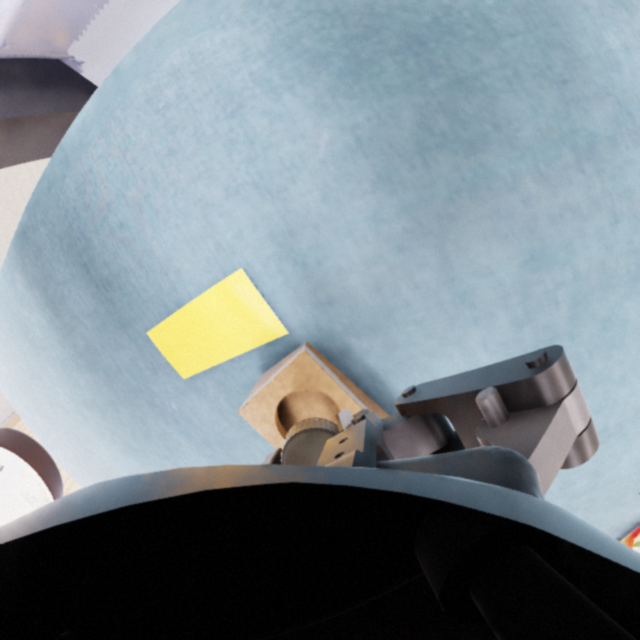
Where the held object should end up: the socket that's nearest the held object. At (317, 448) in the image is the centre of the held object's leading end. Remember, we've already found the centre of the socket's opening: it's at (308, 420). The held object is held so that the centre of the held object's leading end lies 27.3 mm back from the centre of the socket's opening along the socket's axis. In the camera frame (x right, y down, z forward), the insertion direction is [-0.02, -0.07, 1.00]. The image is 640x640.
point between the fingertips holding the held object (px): (319, 453)
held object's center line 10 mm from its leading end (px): (317, 455)
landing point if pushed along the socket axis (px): (316, 426)
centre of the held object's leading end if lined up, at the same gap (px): (307, 441)
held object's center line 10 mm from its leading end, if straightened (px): (317, 458)

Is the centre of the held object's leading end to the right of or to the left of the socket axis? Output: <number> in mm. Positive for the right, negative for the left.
+4

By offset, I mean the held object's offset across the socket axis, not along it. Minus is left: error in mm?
4 mm

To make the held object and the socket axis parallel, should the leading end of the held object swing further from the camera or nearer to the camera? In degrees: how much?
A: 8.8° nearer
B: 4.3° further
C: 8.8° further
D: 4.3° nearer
A

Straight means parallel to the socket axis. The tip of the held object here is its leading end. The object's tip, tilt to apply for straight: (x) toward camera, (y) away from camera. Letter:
x

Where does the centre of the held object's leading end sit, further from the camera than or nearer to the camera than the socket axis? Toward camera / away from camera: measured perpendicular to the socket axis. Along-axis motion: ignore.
further

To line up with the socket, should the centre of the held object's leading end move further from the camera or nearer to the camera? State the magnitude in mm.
4 mm nearer
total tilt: 8.8°
